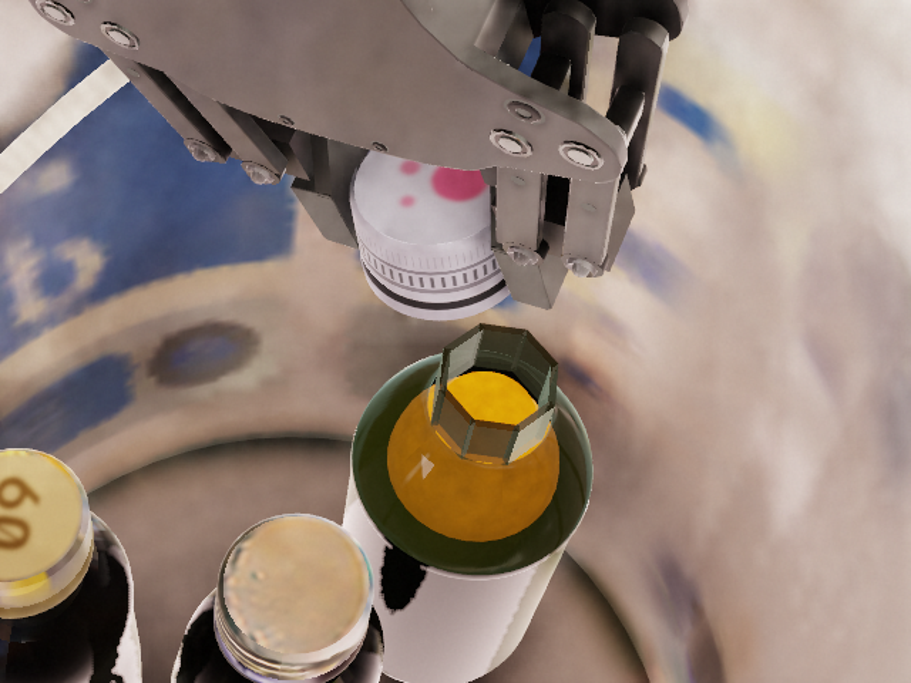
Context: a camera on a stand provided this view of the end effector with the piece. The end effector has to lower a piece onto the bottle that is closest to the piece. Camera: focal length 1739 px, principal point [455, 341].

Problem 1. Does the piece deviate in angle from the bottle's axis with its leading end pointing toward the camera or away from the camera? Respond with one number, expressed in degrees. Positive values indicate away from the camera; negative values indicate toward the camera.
-4.0
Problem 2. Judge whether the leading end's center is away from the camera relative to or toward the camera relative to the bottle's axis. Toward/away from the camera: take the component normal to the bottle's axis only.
away
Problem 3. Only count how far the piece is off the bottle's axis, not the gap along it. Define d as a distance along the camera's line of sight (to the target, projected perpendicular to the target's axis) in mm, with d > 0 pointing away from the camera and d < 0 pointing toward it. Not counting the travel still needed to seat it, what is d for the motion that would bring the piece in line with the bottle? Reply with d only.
-1
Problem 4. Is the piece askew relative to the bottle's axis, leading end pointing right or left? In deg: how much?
right, 14.5 degrees
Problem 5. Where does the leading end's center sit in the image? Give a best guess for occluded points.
[446, 252]
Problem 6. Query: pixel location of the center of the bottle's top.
[499, 376]
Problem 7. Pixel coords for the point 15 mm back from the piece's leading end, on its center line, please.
[437, 195]
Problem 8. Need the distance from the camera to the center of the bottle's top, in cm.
32.8 cm
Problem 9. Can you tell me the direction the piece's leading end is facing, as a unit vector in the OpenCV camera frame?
[0.10, 0.59, 0.80]
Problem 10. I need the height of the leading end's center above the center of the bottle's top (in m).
0.035 m
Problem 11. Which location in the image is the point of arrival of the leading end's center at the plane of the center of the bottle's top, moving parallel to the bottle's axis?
[423, 348]
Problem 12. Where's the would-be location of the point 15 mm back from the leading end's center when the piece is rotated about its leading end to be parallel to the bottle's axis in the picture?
[457, 205]
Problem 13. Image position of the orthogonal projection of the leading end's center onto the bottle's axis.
[529, 282]
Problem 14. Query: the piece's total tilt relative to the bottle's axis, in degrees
15.0 degrees
